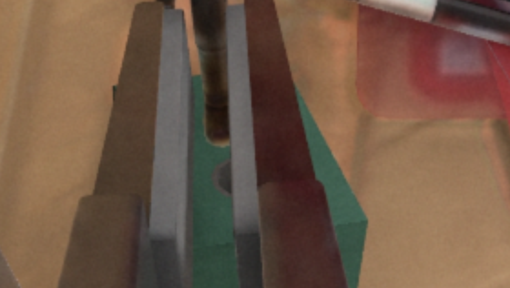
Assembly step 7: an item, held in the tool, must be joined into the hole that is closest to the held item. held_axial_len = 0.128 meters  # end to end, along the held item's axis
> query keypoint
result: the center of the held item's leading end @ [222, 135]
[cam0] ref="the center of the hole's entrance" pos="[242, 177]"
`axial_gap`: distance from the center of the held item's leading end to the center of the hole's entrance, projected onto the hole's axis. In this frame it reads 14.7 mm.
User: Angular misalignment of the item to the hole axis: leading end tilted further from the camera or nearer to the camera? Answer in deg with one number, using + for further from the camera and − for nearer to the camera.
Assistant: +2
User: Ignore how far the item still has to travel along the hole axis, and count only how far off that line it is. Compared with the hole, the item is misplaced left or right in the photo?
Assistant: Left
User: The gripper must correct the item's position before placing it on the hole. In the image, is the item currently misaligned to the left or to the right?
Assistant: To the left
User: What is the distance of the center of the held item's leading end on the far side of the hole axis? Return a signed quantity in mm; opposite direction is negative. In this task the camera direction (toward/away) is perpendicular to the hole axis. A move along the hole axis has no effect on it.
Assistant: -6
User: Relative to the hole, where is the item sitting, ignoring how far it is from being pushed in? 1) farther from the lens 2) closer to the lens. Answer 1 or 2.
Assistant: 2
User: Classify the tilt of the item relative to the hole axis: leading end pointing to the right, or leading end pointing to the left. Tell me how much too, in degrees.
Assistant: right, 6°
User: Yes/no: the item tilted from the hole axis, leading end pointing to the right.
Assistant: yes
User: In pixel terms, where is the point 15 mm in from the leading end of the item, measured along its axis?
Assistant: [215, 61]
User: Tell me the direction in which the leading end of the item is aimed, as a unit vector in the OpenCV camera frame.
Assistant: [0.08, 0.83, 0.55]
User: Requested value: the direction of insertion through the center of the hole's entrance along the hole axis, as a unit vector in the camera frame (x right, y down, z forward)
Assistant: [-0.03, 0.84, 0.54]
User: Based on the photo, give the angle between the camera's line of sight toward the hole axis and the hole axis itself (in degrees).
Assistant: 49°
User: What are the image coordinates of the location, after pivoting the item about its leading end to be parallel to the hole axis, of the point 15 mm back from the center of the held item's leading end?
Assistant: [226, 60]
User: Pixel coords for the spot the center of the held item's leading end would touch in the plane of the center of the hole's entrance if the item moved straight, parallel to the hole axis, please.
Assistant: [220, 201]
